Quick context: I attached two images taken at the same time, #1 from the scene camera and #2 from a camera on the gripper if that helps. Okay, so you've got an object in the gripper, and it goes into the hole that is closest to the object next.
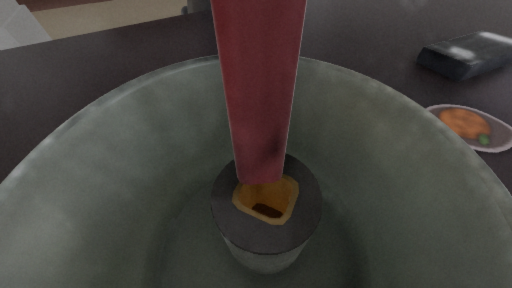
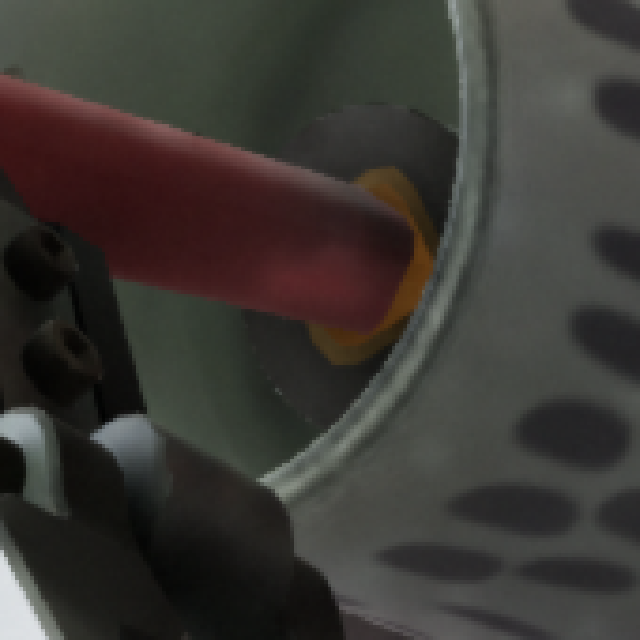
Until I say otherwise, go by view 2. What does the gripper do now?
Tilt the object's rear end 3° farther from the camera, pivoting on its leading end. Turn it 31° clockwise, as seen from its rear end. Shift the object 5.8 mm farther from the camera. Then push it straight in.
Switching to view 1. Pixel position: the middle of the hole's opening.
(265,192)
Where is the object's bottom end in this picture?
(258,167)
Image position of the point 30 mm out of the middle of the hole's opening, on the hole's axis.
(267,142)
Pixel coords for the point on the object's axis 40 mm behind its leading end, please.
(258,58)
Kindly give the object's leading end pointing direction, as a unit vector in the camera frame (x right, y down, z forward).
[0.02, 0.69, 0.72]
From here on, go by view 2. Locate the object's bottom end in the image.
(355,258)
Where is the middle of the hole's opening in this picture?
(363,264)
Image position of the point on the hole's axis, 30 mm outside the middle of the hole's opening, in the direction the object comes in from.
(221,218)
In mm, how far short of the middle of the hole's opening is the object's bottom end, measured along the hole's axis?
9.9 mm
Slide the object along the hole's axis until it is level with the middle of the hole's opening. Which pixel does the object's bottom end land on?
(400,272)
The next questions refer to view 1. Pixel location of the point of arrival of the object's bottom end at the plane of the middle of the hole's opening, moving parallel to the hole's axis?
(259,180)
